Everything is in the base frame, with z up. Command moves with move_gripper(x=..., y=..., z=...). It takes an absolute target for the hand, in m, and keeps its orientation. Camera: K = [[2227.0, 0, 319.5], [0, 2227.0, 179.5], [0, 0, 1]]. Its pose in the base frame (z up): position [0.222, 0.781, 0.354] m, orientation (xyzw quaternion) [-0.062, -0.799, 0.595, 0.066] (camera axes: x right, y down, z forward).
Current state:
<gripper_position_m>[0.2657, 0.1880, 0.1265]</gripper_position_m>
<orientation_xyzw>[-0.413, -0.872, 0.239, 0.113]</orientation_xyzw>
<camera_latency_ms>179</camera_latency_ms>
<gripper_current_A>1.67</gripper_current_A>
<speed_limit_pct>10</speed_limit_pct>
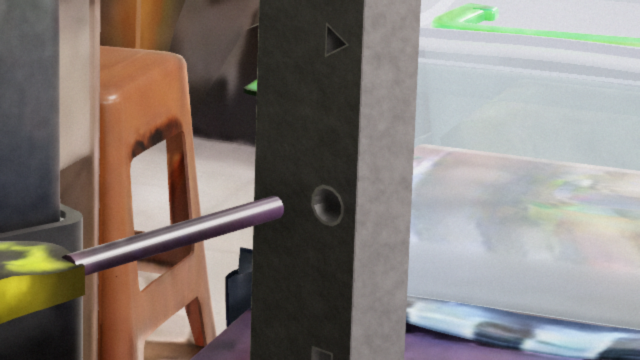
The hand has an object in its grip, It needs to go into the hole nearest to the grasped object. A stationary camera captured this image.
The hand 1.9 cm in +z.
move_gripper(x=0.2657, y=0.1880, z=0.1455)
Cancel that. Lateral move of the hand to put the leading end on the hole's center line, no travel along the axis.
move_gripper(x=0.2612, y=0.1937, z=0.1249)
